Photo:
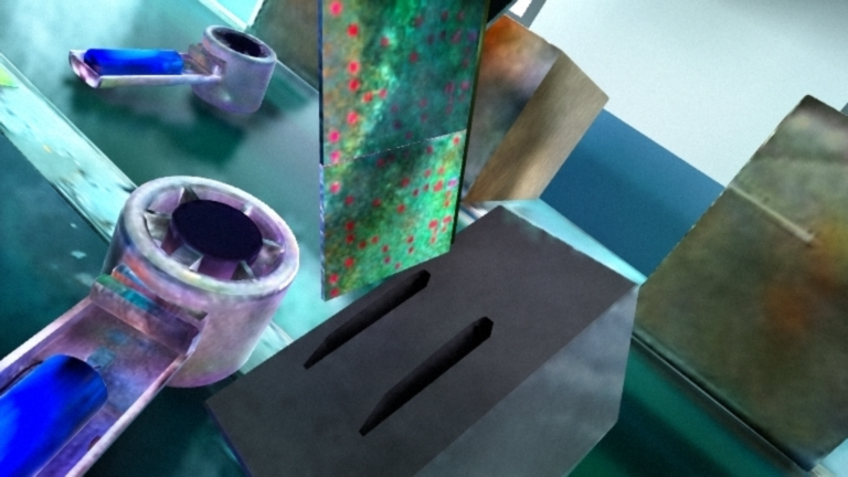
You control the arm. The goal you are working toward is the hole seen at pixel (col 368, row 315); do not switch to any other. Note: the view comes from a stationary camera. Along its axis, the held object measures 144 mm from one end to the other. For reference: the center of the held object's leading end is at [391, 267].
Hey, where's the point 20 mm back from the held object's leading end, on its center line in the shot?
[398, 182]
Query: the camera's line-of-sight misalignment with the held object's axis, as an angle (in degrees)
52 degrees
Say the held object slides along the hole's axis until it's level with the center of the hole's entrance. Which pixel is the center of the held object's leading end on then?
[400, 305]
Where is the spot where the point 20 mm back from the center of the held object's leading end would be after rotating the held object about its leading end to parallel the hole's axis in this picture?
[373, 189]
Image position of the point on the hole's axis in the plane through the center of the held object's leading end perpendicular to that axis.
[357, 278]
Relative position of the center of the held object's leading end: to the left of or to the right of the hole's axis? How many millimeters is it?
Right, 7.3 mm
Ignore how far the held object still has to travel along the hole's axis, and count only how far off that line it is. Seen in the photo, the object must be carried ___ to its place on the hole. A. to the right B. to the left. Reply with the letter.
B
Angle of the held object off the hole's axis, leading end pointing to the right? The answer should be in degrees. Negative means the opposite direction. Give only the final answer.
-14
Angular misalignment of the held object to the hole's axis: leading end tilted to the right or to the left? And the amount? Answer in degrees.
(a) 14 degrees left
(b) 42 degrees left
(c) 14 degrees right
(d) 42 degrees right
a
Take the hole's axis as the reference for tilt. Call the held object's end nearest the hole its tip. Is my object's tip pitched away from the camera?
No.
